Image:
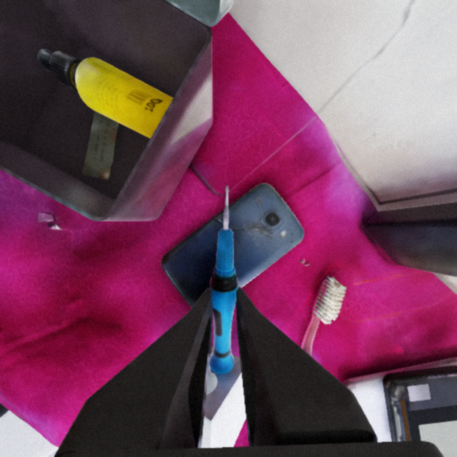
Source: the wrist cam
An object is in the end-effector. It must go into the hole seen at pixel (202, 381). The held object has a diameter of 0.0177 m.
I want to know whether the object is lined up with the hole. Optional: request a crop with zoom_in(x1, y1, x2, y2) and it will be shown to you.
zoom_in(140, 230, 310, 400)
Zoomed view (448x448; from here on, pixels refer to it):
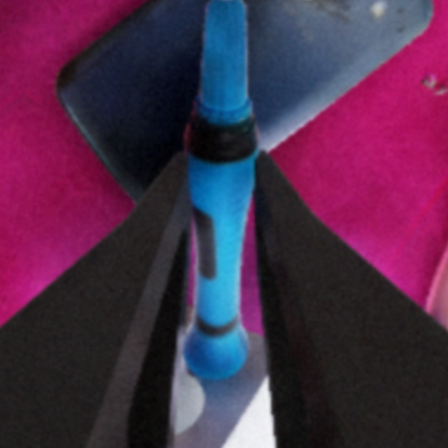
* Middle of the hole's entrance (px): (166, 400)
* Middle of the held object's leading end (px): (215, 348)
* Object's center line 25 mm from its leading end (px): (217, 273)
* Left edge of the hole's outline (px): (127, 402)
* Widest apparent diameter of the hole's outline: 78 px
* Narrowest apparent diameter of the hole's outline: 65 px
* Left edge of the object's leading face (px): (181, 349)
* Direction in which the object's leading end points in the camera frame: [-0.03, 0.96, 0.28]
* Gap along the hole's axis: 4 mm
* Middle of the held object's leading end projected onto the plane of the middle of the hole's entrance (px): (215, 364)
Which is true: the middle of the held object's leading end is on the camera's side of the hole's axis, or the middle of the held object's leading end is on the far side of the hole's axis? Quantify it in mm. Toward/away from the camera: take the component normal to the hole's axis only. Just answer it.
10 mm to the far side
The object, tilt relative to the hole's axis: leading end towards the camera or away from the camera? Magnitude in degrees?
16° away
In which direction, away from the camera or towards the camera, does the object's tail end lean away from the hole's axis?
Towards
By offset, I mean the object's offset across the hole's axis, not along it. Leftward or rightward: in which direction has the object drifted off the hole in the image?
Rightward
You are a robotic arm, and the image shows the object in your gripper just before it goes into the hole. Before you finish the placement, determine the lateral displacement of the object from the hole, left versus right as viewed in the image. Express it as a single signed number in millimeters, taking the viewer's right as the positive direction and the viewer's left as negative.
+12 mm
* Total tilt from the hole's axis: 16°
